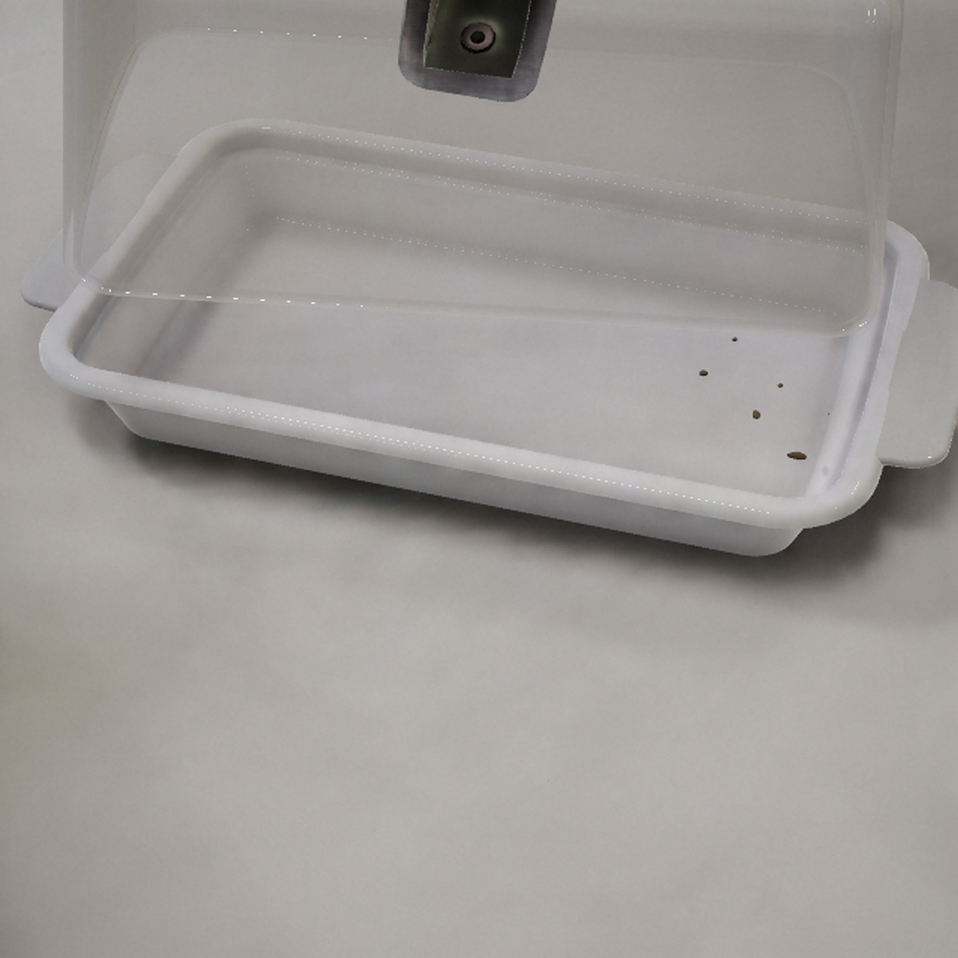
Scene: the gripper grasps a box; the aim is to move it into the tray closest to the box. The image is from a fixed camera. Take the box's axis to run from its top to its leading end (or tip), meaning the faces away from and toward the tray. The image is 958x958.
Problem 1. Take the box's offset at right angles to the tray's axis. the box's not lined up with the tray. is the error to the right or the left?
to the left
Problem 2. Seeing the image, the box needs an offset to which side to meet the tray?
The right
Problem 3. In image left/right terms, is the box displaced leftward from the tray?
Yes
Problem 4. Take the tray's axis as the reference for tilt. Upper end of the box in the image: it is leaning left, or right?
right
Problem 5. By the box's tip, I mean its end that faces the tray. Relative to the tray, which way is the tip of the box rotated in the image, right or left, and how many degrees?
Left, 2 degrees
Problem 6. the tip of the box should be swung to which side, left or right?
right
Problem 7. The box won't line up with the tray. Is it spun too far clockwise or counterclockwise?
It's spun 14° too far counterclockwise.
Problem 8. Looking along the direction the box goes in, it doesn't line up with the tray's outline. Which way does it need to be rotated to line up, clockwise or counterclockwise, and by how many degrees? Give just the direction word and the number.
clockwise 14
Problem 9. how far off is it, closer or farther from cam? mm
farther, 3.3 mm
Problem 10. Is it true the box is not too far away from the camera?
No
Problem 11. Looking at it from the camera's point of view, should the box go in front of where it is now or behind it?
front
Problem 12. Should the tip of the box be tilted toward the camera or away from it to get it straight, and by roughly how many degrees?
Toward the camera, 4°
